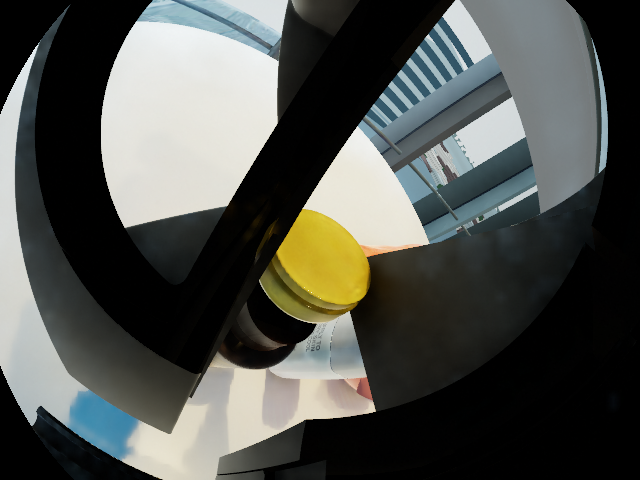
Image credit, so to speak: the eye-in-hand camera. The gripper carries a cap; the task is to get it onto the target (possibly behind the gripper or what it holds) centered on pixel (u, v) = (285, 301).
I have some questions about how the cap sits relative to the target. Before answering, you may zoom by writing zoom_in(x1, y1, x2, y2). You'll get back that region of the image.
zoom_in(190, 190, 380, 380)
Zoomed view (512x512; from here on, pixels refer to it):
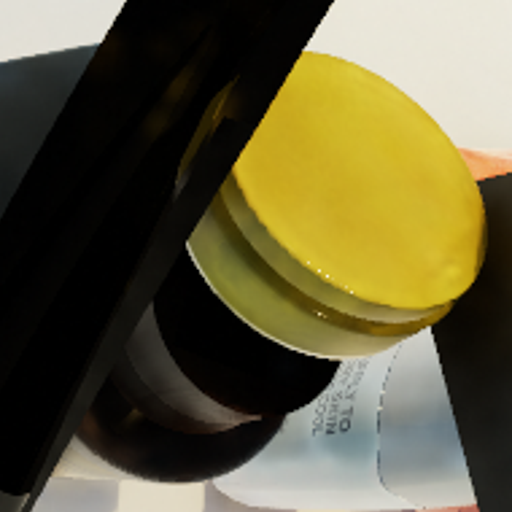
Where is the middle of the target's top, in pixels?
[258, 300]
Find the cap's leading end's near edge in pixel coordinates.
[201, 274]
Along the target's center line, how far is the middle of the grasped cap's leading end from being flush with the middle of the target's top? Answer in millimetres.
7 mm
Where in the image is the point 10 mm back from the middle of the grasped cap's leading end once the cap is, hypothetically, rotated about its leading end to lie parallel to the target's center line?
[362, 195]
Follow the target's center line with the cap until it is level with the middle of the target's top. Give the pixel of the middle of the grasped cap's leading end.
[283, 239]
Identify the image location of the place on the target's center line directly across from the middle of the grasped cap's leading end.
[289, 286]
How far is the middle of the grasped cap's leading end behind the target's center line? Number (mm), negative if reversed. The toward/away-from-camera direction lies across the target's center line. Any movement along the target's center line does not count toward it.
+9
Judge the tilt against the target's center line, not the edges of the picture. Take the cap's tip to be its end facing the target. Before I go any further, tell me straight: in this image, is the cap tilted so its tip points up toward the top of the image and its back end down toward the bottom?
No
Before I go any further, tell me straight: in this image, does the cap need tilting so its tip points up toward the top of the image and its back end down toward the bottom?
Yes
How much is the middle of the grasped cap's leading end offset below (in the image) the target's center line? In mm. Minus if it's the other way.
-6
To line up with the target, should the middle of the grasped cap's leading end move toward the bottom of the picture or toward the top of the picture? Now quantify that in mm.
down, 6 mm
